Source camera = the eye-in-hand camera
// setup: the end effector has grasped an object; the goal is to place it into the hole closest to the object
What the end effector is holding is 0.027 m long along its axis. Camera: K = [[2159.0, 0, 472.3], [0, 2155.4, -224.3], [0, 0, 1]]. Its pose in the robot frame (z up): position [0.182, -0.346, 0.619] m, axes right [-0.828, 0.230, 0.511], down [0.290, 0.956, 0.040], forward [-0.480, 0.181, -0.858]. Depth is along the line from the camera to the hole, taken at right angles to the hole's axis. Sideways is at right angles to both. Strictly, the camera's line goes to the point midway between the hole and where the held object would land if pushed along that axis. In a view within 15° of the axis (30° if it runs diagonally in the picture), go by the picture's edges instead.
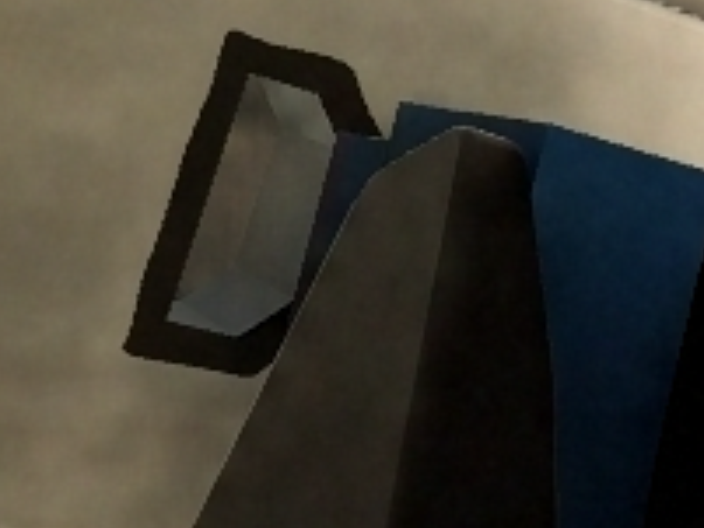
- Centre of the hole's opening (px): (266, 212)
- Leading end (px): (357, 270)
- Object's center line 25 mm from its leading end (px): (573, 335)
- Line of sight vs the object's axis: 29°
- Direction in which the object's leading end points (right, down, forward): [-0.51, 0.06, 0.86]
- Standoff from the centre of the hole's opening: 20 mm
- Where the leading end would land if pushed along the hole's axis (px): (227, 205)
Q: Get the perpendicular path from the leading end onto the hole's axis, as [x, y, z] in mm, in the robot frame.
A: [-2.7, 1.7, 0.0]
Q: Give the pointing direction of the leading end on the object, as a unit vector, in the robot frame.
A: [0.03, 0.09, -1.00]
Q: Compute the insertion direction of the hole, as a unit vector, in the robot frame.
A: [0.00, 0.00, -1.00]
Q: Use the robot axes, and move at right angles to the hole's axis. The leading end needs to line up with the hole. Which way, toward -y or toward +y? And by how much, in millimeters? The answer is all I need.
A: +y, 2 mm
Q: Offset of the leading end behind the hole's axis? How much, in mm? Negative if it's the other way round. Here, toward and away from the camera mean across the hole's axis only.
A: -3
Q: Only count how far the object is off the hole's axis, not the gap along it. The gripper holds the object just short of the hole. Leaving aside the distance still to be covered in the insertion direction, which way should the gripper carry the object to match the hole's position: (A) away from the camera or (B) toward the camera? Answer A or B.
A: A
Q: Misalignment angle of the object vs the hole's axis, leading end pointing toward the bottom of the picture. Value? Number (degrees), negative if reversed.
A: +5
